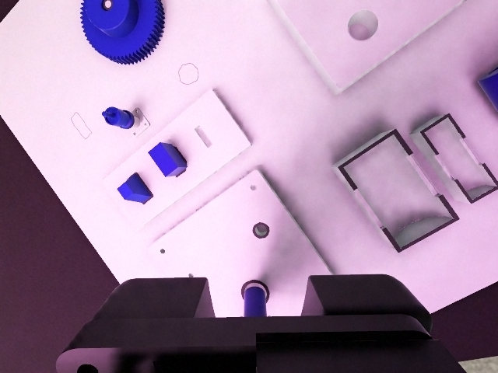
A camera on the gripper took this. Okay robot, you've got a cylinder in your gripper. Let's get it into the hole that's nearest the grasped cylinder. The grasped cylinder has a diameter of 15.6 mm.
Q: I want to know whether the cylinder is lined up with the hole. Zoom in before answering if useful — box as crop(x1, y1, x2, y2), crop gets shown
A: crop(200, 260, 300, 360)
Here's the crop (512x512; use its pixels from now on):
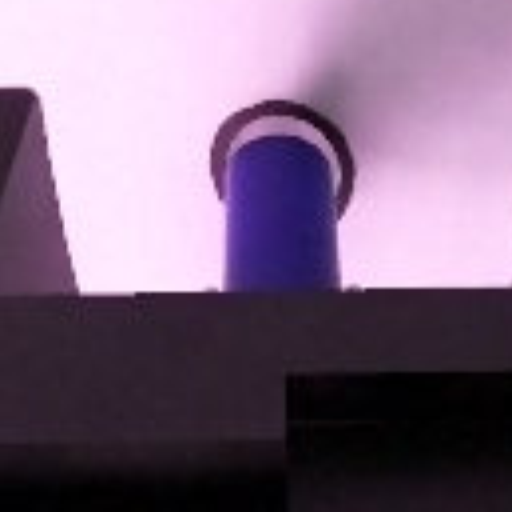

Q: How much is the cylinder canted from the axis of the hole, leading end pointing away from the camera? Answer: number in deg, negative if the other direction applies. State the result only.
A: -11.0

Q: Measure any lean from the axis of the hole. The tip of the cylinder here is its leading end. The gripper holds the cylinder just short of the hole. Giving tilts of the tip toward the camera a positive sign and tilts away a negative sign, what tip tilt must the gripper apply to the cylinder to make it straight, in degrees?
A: -11.0°

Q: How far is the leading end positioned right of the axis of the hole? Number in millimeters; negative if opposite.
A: 0

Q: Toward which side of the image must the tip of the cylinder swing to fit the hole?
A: Right

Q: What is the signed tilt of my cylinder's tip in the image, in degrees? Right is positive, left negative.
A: -10.8°

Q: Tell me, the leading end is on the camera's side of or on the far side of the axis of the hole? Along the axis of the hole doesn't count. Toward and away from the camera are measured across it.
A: Camera's side

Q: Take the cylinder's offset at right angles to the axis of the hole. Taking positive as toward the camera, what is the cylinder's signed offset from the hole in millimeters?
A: +2 mm
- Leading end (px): (278, 174)
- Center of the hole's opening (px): (282, 170)
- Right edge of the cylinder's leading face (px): (331, 181)
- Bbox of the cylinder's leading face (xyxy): [225, 131, 332, 216]
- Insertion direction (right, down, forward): [0.15, -0.11, 0.98]
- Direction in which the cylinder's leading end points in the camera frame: [0.00, -0.32, 0.95]
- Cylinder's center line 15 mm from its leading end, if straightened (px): (264, 241)
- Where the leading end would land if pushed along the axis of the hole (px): (282, 158)
